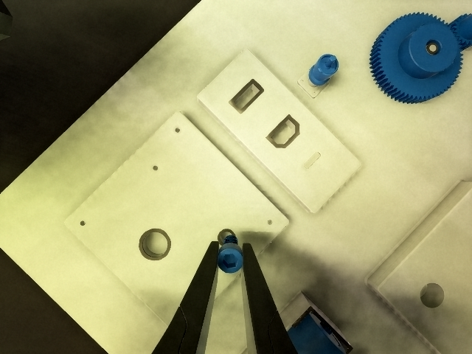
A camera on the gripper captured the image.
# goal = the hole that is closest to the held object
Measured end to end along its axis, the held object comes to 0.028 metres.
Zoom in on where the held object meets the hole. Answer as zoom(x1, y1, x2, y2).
zoom(180, 190, 280, 290)
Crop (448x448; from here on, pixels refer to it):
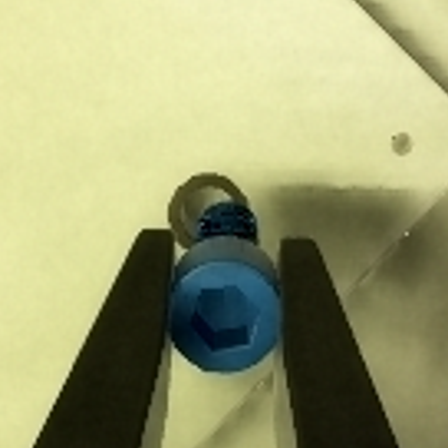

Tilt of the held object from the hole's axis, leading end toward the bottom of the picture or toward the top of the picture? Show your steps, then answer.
Leading end at (227, 228)
20 mm back along its center line: (225, 287)
If it were straight, that would be at (229, 274)
The difference has a component of 14.0 px toward the bottom of the picture
At about 8.6 px/mm, that's 14.0 / 8.6 = 1.6 mm
Its rear end leans asin(1.6 / 20) = 5° that way, so its leading end points toward the top of the picture
Final answer: up

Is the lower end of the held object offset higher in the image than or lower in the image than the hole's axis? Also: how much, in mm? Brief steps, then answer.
Leading end at (227, 228), hole at (208, 215)
Gap along the axis ≈ 17.6 mm
Pushed straight in, it lands at (227, 198)
Its miss has a component of 17.2 px toward the top of the picture
Scale that way ≈ 6.55 px/mm
Offset = 17.2 / 6.55 = 2.6 mm
Final answer: 2.6 mm higher
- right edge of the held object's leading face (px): (258, 228)
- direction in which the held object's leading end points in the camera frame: [-0.01, -0.07, 1.00]
